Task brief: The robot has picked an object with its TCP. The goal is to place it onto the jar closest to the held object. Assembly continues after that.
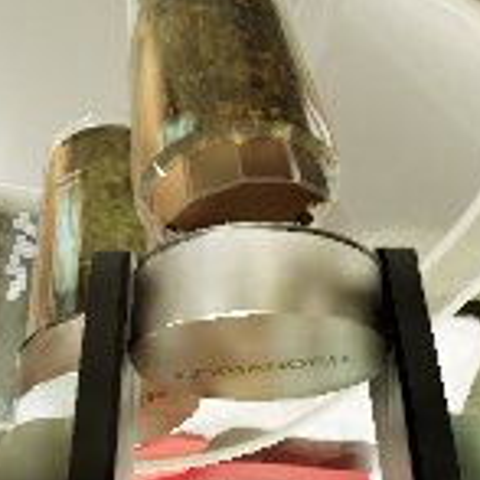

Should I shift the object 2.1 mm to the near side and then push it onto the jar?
No. Tilt the object's rear end 8° right and 7° to the near side, pivoting on its leading end. Then make that move, and push it straight on.
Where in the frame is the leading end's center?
(257, 284)
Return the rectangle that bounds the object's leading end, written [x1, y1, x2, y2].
[131, 219, 385, 331]
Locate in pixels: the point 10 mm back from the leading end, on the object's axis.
(259, 339)
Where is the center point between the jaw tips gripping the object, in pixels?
(256, 257)
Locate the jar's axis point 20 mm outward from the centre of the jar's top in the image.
(269, 347)
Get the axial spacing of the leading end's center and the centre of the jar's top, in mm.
6.6
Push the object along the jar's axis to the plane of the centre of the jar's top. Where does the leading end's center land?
(251, 253)
